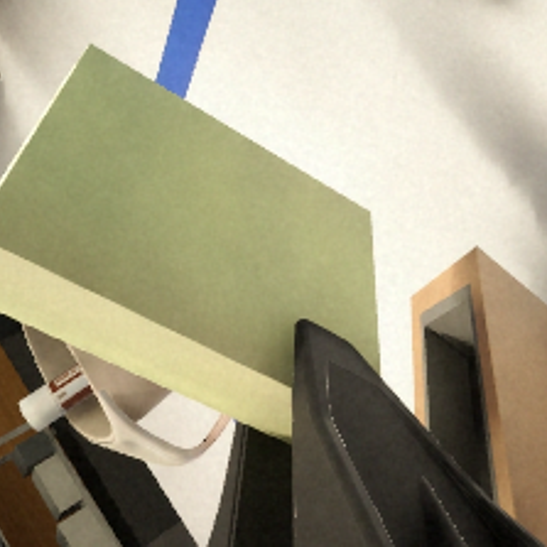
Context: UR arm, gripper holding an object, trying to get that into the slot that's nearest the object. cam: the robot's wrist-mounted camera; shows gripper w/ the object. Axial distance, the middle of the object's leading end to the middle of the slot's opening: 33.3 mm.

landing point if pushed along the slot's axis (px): (459, 397)
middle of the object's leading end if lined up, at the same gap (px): (349, 340)
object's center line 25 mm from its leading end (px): (264, 265)
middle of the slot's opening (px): (455, 417)

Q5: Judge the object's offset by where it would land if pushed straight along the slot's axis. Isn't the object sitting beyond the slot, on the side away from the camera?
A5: Yes

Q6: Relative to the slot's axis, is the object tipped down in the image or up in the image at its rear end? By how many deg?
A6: 5° down

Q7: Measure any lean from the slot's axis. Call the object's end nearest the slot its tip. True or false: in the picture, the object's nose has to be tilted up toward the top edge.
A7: False

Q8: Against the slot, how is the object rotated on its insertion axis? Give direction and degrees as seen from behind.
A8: Anticlockwise 2°

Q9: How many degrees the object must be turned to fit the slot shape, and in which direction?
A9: 2° clockwise
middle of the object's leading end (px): (356, 320)
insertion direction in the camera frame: [0.73, 0.59, 0.35]
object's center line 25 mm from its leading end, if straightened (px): (270, 257)
